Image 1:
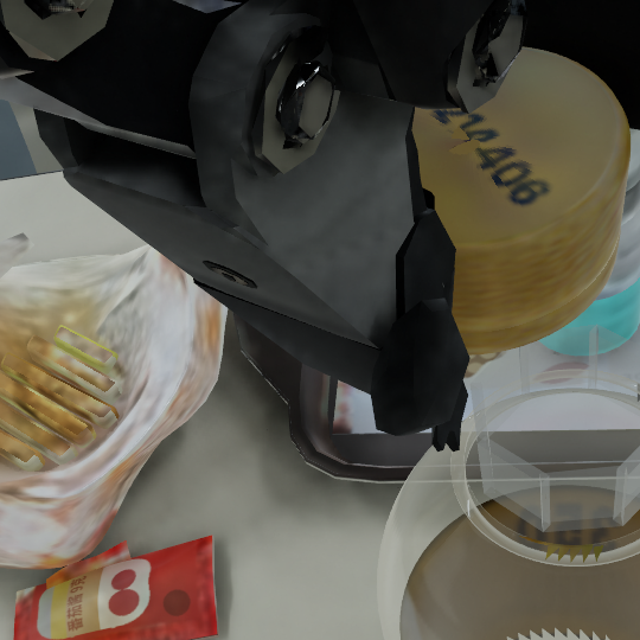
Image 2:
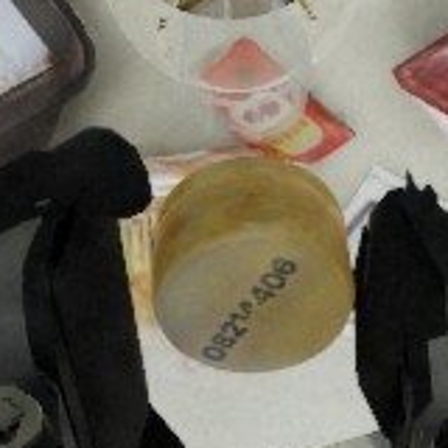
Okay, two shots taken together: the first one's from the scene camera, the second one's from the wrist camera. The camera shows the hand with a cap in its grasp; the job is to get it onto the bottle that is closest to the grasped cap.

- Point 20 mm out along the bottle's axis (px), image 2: [248, 157]
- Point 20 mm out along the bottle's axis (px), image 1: [573, 302]
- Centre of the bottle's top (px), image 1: [570, 401]
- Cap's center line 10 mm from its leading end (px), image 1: [470, 189]
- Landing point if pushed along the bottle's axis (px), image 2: [245, 140]
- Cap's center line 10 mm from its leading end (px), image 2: [252, 276]
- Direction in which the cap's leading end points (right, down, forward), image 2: [0.02, -0.56, 0.83]
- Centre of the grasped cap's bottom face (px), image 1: [470, 250]
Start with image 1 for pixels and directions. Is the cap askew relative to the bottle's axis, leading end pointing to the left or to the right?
Left
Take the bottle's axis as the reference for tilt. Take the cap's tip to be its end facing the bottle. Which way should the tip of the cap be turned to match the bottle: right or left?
Right
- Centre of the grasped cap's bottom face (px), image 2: [250, 232]
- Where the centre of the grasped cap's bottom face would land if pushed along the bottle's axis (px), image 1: [481, 368]
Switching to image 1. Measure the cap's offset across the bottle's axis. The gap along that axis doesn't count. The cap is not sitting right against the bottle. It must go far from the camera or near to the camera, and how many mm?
Near to the camera, by 5.7 mm.
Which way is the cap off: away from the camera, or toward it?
away
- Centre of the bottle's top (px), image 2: [244, 84]
